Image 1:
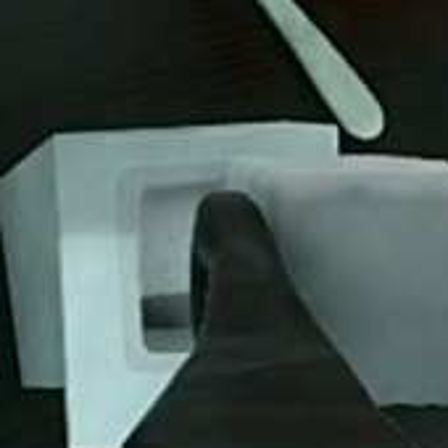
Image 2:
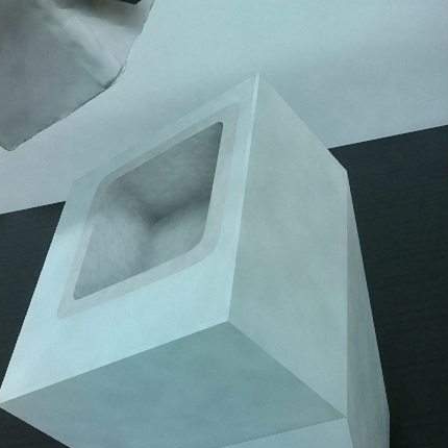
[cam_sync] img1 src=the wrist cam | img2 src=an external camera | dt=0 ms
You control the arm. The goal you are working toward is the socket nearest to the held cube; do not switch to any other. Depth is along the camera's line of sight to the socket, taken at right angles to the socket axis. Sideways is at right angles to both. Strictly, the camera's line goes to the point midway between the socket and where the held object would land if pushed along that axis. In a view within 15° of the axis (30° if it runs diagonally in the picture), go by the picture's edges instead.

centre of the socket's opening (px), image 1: x=223, y=265
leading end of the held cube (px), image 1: x=318, y=250
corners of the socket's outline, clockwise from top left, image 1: x=132, y=184, x=303, y=175, x=315, y=347, x=142, y=356
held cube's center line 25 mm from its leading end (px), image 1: x=379, y=283
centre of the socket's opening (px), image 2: x=148, y=210
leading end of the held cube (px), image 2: x=91, y=68
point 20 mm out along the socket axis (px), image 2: x=79, y=151
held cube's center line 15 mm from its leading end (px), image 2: x=31, y=12
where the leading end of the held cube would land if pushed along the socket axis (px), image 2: x=190, y=163
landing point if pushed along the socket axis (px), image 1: x=270, y=223

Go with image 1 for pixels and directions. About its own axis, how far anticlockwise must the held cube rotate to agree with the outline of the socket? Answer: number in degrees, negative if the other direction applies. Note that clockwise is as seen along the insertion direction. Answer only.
3

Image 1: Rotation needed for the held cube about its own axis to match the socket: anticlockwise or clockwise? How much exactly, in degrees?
anticlockwise, 3°

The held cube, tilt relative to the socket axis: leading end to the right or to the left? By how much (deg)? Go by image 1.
right, 1°

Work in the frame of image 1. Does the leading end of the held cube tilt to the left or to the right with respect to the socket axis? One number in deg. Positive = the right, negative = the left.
1

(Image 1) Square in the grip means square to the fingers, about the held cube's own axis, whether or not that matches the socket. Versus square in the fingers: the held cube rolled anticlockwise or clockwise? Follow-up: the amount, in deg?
clockwise, 1°

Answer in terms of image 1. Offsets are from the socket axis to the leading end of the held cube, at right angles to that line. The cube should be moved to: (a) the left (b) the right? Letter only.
a

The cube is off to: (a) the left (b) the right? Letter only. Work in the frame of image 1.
b

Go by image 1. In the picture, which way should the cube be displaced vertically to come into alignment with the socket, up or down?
Down

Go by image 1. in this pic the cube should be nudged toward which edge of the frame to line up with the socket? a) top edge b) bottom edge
b
